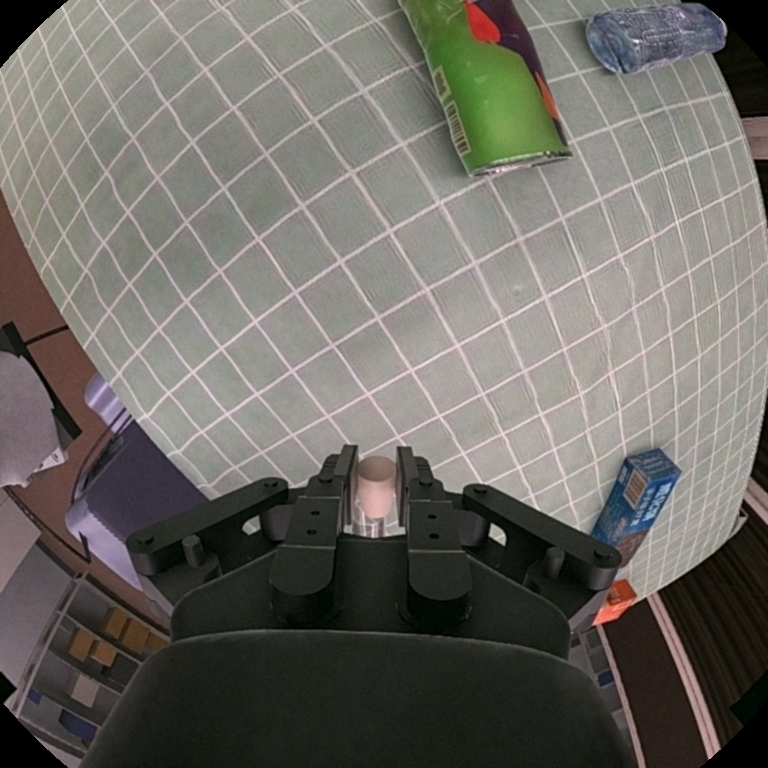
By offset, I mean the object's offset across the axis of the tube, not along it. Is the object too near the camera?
Yes
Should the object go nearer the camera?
No
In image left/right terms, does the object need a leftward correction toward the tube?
Yes
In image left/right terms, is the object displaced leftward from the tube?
No
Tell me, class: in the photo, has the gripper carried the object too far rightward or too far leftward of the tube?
It has carried it too far rightward.
